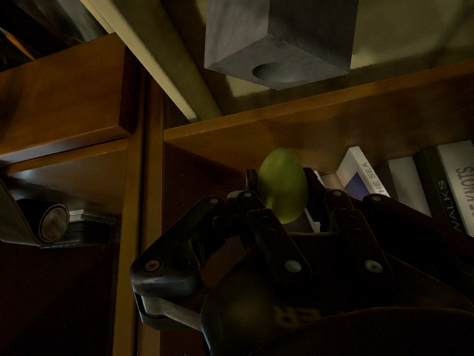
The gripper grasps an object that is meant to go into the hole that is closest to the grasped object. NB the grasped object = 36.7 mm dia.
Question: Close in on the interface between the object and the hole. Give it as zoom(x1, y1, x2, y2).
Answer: zoom(130, 50, 380, 300)
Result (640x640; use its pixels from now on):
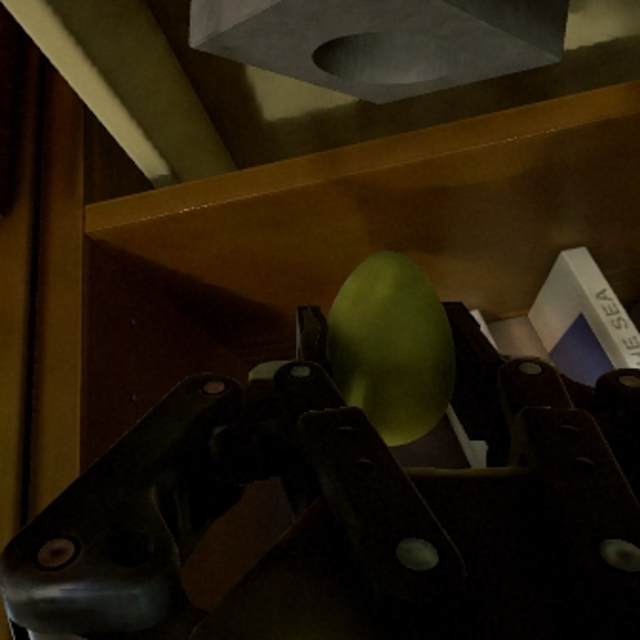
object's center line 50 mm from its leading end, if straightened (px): (371, 423)
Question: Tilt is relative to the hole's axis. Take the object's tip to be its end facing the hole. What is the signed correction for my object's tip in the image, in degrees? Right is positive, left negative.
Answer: 4°
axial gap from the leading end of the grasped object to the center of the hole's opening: 0.0496 m
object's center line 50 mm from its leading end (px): (384, 430)
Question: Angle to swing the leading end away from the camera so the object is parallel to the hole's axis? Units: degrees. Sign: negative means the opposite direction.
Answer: -19
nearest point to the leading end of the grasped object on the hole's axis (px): (368, 250)
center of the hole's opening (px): (385, 61)
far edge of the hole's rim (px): (384, 83)
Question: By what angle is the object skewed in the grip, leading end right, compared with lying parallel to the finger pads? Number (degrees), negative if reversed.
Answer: 4
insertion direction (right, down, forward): [0.07, -0.99, -0.12]
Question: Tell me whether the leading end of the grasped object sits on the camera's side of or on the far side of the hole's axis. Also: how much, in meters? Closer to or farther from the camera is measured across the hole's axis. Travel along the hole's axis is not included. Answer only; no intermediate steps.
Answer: far side, 0.0073 m
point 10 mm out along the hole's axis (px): (382, 100)
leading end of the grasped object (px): (388, 252)
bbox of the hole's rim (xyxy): [312, 31, 463, 83]
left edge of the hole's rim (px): (312, 59)
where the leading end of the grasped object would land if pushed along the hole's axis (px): (406, 70)
